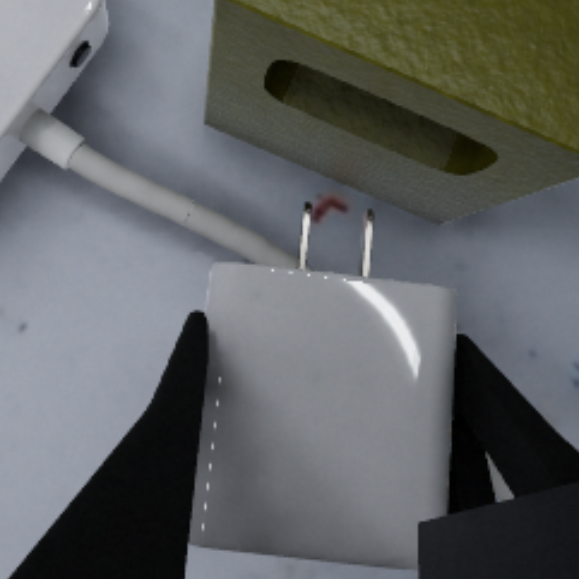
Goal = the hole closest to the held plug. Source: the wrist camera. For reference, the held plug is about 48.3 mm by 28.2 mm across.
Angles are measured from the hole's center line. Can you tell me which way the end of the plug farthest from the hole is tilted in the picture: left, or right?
Right
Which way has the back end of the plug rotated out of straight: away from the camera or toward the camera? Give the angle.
Toward the camera, 4°
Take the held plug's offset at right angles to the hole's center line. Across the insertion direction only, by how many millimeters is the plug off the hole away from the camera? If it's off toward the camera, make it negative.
-3.8 mm
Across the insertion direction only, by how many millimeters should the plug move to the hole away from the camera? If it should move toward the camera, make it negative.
+3.8 mm
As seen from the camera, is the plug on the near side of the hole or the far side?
near
